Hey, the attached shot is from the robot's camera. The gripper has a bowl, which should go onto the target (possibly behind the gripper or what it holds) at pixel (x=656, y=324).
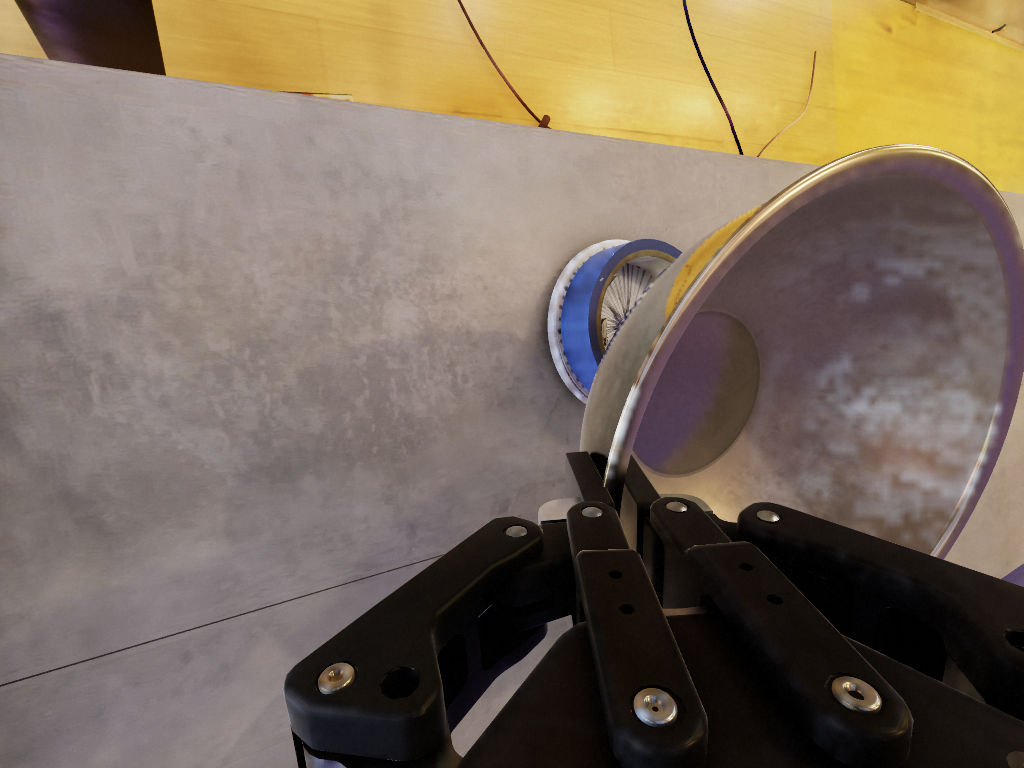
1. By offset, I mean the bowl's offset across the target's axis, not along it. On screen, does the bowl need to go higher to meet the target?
Yes
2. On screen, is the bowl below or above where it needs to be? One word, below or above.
below
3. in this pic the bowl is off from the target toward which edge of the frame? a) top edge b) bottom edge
b
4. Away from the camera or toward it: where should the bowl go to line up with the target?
Away from it
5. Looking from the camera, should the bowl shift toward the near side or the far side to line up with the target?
Far side
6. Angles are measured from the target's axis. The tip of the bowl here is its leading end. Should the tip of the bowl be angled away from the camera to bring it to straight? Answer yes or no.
no
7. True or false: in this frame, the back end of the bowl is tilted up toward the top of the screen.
False
